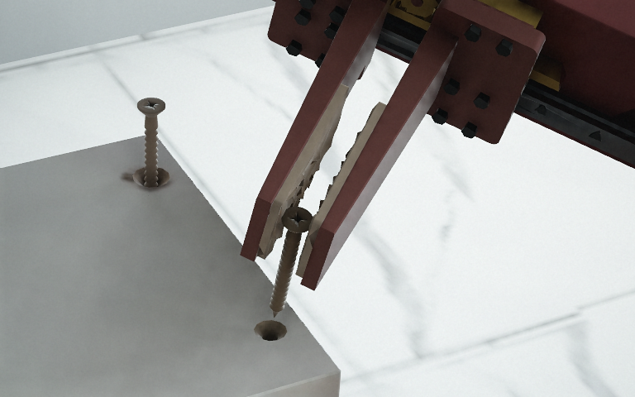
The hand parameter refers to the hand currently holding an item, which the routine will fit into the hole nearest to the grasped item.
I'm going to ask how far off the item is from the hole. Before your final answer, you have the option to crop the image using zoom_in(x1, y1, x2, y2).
zoom_in(170, 180, 350, 360)
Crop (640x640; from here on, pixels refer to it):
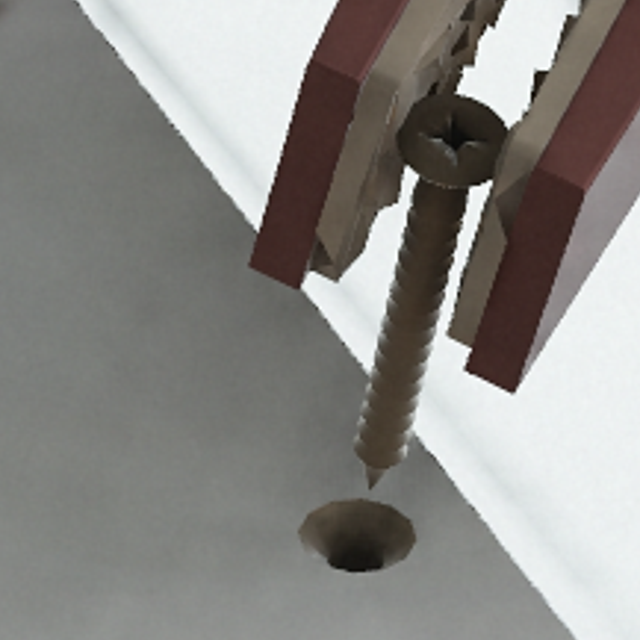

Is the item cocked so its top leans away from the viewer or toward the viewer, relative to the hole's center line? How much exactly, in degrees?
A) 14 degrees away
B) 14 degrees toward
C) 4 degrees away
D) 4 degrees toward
B

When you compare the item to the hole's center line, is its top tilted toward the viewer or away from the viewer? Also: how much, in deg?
toward, 14 degrees

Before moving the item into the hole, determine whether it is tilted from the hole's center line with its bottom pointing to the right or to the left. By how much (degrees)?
left, 7 degrees

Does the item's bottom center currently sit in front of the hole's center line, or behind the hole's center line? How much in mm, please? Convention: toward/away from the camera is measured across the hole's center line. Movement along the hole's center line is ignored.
behind, 2 mm

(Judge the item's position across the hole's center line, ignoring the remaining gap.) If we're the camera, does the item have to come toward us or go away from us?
toward us

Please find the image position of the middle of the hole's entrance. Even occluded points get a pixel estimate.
(357, 535)

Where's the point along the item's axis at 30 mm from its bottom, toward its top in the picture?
(438, 204)

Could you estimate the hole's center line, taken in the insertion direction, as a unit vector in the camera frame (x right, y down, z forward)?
[-0.05, 0.82, 0.57]

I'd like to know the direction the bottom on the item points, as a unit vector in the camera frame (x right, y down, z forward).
[-0.16, 0.64, 0.75]

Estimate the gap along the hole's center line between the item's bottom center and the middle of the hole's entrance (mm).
2 mm

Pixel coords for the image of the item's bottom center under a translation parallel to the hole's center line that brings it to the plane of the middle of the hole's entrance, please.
(368, 514)

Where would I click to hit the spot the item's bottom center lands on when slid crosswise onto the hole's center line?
(358, 511)

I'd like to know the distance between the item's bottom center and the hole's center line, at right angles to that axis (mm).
2 mm
